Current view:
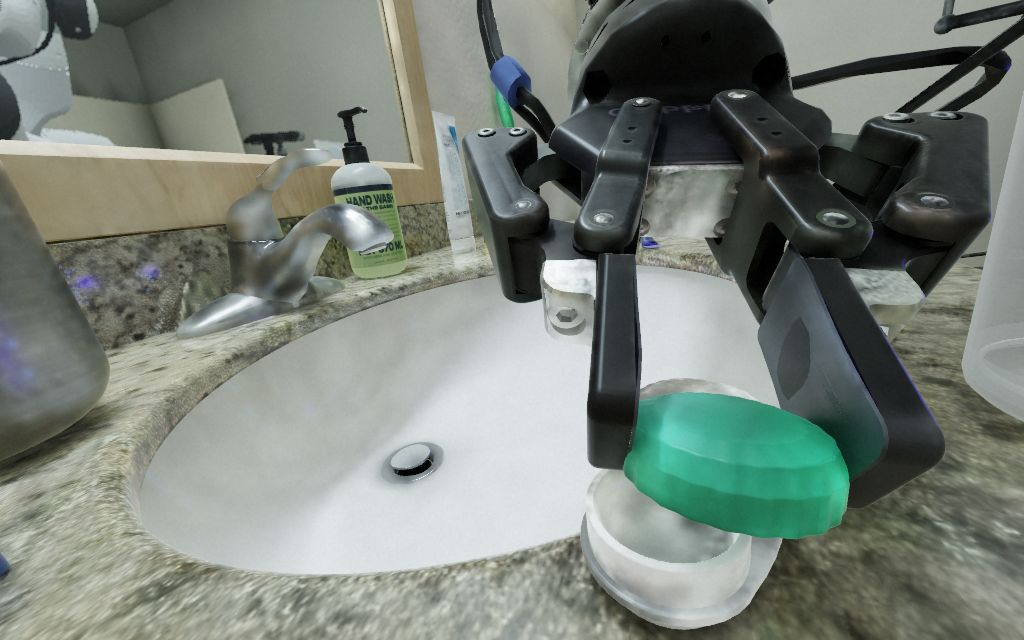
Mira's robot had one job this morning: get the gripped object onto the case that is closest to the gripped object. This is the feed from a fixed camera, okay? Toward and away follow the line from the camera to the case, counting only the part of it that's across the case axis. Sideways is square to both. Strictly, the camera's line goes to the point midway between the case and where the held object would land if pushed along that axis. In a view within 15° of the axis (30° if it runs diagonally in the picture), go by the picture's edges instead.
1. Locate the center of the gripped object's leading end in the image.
(719, 473)
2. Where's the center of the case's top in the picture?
(662, 502)
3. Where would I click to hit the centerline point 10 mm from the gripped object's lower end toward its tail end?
(723, 415)
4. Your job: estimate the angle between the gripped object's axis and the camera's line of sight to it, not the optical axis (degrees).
64
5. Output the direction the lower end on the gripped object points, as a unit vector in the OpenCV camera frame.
[0.00, 0.99, 0.14]
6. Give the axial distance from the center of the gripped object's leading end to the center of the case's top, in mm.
6.9
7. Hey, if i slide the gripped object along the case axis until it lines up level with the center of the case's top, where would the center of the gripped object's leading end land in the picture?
(717, 507)
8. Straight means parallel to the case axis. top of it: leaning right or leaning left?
right
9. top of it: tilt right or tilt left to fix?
left
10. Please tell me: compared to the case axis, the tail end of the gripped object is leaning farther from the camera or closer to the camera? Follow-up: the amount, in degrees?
11° farther
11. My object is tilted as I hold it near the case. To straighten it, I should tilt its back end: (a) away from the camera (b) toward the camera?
b
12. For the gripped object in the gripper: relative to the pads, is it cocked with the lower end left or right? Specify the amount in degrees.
1° right
